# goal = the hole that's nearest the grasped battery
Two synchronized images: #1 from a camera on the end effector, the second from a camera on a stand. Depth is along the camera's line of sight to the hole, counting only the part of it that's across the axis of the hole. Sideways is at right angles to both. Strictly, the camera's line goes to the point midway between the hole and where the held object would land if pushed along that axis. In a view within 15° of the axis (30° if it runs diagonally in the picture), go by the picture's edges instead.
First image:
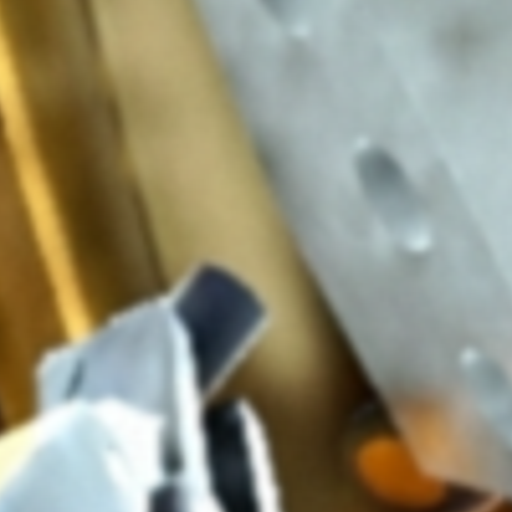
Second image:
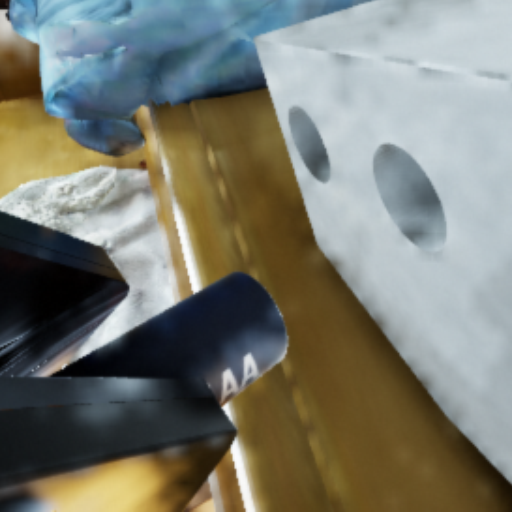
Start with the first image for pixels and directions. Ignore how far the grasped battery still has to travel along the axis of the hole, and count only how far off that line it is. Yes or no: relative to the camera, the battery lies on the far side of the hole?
Yes
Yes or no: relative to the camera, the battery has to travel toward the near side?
Yes
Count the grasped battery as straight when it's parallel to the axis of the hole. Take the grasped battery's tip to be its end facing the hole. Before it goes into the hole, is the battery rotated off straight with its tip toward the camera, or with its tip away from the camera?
It's rotated with its tip away from the camera.
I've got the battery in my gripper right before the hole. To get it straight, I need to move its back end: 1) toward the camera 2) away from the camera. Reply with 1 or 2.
2
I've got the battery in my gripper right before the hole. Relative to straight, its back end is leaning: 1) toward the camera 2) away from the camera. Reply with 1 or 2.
1
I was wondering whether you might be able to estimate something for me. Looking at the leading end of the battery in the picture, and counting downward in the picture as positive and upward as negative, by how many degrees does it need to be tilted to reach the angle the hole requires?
+20°
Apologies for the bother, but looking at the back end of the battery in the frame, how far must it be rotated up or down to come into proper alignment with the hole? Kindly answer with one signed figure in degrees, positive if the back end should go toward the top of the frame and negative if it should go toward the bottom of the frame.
+20°
